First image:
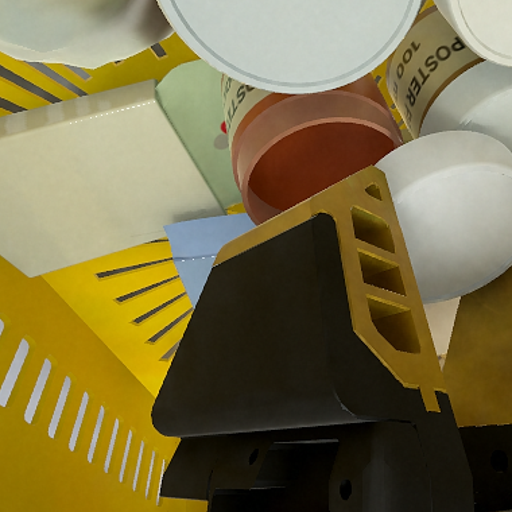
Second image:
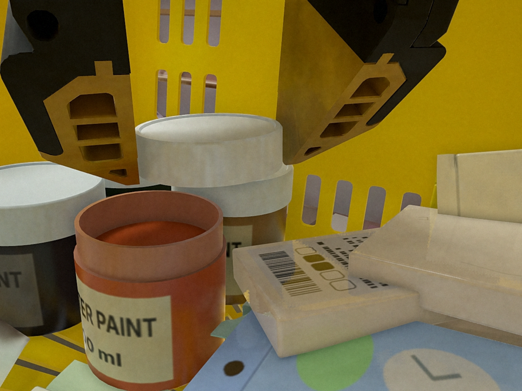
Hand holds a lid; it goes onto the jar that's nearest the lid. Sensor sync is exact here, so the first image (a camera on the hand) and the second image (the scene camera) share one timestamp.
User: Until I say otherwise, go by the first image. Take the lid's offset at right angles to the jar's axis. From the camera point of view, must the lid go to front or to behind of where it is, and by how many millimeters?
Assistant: To front, 12.6 mm
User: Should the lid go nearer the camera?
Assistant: Yes
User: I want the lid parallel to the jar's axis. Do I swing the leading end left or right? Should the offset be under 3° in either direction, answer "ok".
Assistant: ok
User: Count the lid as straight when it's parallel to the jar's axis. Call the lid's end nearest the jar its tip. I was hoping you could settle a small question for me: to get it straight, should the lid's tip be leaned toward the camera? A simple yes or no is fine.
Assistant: Yes
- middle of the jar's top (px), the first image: [331, 188]
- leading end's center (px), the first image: [436, 207]
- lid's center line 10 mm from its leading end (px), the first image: [448, 230]
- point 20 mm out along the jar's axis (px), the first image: [347, 238]
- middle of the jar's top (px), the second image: [151, 214]
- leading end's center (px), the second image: [210, 164]
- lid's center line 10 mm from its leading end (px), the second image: [209, 138]
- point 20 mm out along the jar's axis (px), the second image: [148, 158]
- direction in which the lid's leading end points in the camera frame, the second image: [0.01, 0.94, 0.35]
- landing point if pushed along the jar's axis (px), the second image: [210, 193]
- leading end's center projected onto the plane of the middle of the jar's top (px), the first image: [423, 182]
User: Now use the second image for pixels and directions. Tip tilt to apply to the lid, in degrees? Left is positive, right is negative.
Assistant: +3°
